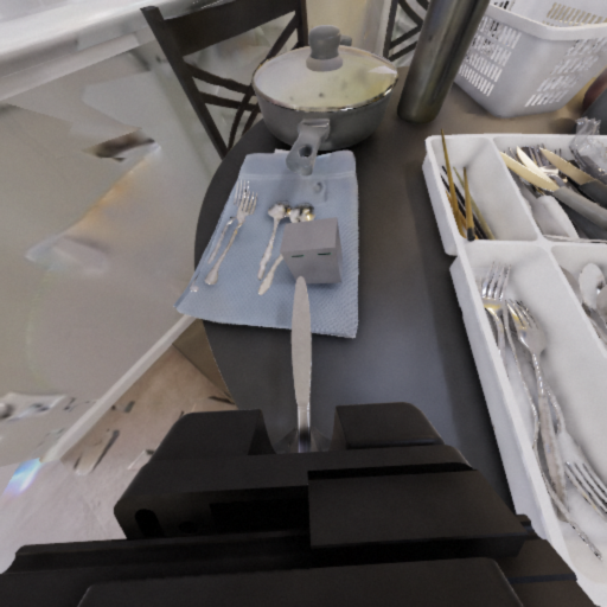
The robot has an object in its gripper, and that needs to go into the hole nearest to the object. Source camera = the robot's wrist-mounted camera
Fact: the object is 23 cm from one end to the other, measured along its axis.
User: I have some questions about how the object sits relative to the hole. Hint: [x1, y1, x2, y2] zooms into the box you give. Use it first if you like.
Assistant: [250, 240, 370, 360]
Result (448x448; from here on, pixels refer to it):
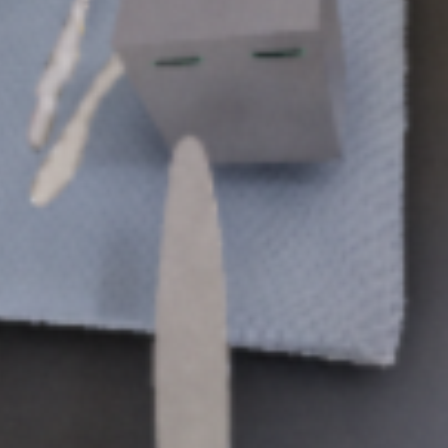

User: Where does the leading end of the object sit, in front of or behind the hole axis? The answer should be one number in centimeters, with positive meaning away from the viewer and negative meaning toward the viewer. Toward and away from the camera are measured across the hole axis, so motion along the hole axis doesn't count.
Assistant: +0.60

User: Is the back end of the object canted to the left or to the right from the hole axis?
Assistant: right

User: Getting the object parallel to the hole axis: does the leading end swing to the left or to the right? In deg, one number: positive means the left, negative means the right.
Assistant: -9

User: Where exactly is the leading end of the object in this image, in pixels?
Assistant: [188, 137]

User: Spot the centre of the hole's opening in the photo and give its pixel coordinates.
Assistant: [177, 62]

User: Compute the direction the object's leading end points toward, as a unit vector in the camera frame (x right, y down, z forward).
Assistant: [-0.03, -0.92, 0.40]

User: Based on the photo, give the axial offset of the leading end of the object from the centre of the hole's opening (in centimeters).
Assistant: 1.95

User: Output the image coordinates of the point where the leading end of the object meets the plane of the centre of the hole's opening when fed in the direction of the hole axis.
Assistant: [197, 78]

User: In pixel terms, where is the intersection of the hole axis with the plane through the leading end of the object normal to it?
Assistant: [167, 122]
